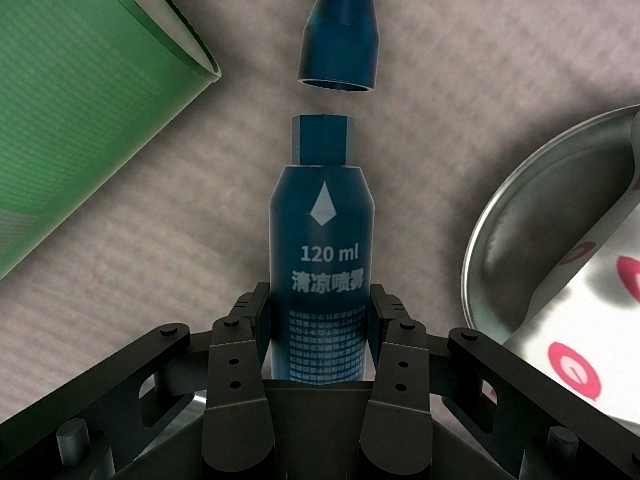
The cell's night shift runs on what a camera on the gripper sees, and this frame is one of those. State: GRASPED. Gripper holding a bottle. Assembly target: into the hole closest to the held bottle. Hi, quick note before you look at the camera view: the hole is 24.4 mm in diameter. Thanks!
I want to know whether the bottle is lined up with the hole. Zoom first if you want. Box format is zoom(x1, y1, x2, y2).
zoom(160, 70, 470, 380)
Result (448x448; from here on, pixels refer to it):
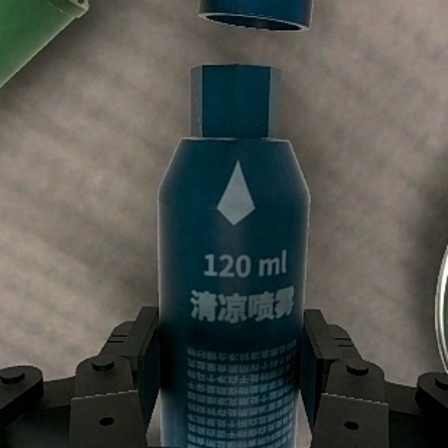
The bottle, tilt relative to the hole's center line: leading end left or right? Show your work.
Leading end at (236, 69)
50 mm back along its center line: (232, 254)
If it were straight, that would be at (215, 248)
The difference has a component of 17.2 px right
At about 3.45 px/mm, that's 17.2 / 3.45 = 5.0 mm
Its back end leans asin(5.0 / 50) = 6° that way, so its leading end points left
Final answer: left
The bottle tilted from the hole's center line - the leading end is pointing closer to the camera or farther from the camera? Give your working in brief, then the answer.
Leading end at (236, 69)
50 mm back along its center line: (232, 254)
If it were straight, that would be at (215, 248)
The difference has a component of 5.1 px closer to the camera
At about 1.16 px/mm, that's 5.1 / 1.16 = 4.4 mm
Its back end leans asin(4.4 / 50) = 5° that way, so its leading end points farther from the camera
Final answer: farther
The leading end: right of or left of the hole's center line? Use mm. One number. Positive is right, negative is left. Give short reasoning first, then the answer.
Leading end at (236, 69), hole at (253, 23)
Gap along the axis ≈ 11.7 mm
Pushed straight in, it lands at (241, 20)
Its miss has a component of 12.3 px left
Scale that way ≈ 3.91 px/mm
Offset = 12.3 / 3.91 = 3.1 mm
Final answer: -3.1
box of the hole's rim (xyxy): [206, 14, 301, 30]
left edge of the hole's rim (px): (205, 16)
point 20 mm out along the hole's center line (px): (244, 103)
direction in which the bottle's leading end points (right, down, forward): [0.02, -0.97, -0.24]
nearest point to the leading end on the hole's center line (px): (247, 71)
